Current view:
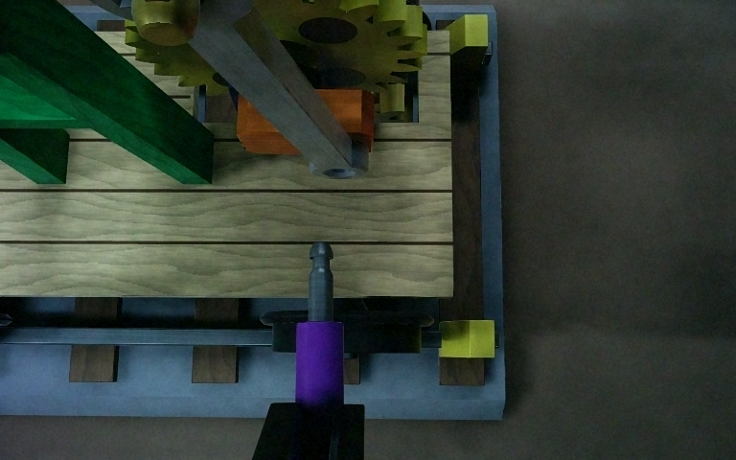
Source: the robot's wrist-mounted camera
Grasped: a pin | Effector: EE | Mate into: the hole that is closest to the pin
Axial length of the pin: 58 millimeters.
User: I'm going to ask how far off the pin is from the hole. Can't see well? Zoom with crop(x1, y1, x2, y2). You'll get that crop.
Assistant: crop(180, 110, 470, 400)
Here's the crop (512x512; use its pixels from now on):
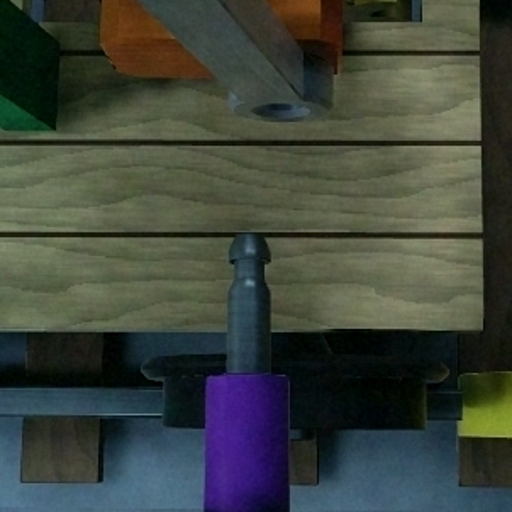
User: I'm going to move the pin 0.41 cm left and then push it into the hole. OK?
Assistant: Not yet. That move goes the wrong way. Tilt the pin's rear end 5 degrees farther from the camera, pivoting on its leading end. Move the pin 0.41 cm right. Then push it straight in.
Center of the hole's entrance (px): (280, 110)
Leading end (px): (249, 236)
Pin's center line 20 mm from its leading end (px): (248, 379)
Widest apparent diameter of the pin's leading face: 37 px
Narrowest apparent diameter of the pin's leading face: 8 px
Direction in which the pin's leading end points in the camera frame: [-0.01, -0.97, 0.24]
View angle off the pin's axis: 77 degrees
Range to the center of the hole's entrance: 17.7 cm
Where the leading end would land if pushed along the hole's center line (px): (251, 109)
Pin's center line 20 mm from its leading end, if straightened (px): (247, 380)
